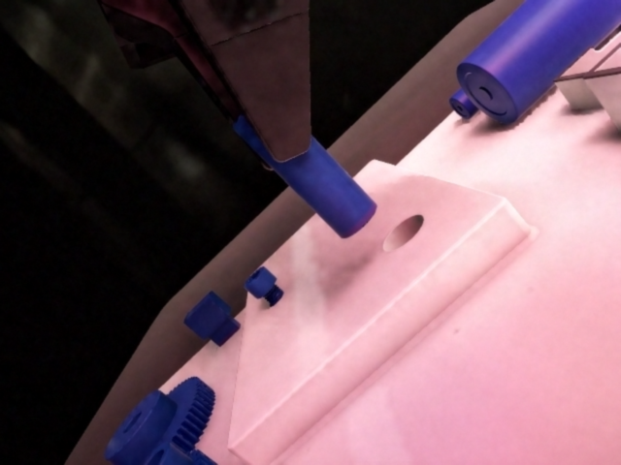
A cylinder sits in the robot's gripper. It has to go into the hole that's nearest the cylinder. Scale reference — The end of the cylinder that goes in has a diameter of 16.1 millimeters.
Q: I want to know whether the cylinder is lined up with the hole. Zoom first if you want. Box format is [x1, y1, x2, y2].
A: [250, 110, 490, 350]
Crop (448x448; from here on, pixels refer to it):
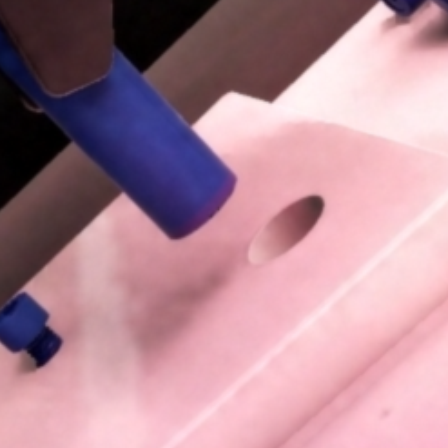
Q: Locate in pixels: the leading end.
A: [204, 208]
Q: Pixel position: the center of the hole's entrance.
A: [284, 228]
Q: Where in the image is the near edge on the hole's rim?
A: [298, 241]
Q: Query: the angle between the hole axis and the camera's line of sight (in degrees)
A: 68 degrees
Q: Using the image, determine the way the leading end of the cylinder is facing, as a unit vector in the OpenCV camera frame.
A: [0.70, 0.69, 0.20]
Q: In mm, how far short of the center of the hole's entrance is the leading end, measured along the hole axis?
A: 14.0 mm
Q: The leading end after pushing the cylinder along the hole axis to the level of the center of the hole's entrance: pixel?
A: [255, 263]
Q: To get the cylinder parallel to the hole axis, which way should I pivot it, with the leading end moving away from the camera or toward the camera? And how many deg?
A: Away, 2 degrees
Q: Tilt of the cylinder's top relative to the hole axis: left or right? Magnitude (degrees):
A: Left, 1 degree
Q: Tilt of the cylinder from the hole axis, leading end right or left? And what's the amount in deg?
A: Right, 1 degree
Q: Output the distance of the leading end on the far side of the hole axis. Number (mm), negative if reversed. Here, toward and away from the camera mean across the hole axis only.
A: -2.9
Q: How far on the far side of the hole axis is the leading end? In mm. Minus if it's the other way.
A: -2.9
